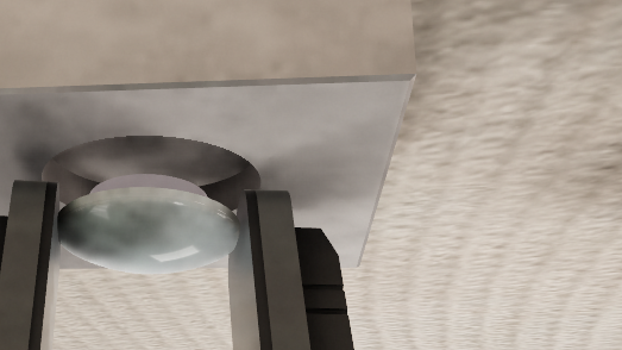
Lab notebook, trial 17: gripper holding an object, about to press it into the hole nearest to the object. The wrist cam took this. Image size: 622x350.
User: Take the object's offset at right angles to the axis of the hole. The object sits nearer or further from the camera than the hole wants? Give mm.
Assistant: Further, 0.8 mm.
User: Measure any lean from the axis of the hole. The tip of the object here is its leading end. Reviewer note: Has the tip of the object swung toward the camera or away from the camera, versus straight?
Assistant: The tip has swung 3° away from the camera.
